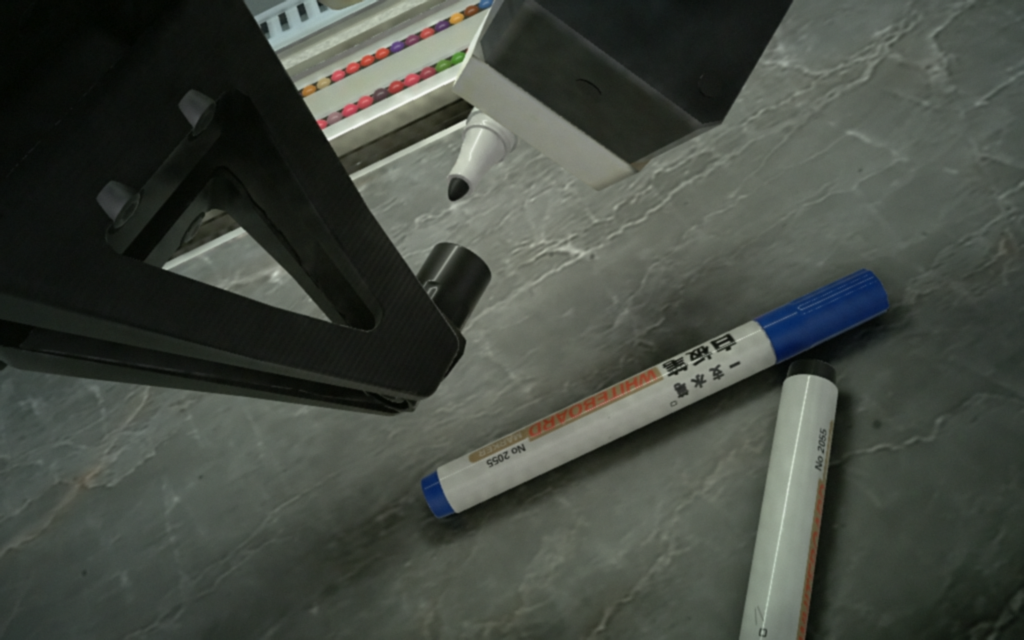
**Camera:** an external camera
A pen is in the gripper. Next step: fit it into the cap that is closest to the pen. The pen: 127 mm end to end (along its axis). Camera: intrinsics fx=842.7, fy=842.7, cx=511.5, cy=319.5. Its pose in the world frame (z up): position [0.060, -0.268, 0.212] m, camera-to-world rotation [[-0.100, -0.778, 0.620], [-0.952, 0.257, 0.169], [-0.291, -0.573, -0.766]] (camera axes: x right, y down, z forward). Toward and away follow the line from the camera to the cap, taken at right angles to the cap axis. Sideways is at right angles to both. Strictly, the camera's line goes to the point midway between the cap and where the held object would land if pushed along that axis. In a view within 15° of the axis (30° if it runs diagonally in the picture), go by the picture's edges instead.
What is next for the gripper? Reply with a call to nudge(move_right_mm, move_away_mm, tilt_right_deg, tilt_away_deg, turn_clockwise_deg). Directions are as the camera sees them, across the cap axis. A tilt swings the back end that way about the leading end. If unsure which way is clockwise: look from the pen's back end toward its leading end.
nudge(9.4, -4.2, 1, -6, 0)

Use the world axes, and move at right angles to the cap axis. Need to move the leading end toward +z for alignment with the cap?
no

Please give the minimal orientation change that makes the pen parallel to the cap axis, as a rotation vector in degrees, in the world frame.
[-2, -3, -4]

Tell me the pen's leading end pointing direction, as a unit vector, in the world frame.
[-0.88, 0.46, 0.09]

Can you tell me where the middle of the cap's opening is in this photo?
(462, 264)

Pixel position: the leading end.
(451, 199)

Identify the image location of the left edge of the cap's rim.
(437, 248)

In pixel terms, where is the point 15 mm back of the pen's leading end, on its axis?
(477, 156)

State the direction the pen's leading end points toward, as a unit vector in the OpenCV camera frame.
[-0.37, 0.75, -0.54]

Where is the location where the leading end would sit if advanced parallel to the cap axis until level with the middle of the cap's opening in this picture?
(420, 248)

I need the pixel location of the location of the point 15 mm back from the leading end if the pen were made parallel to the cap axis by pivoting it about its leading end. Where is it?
(480, 153)

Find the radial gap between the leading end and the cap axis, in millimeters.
10.3
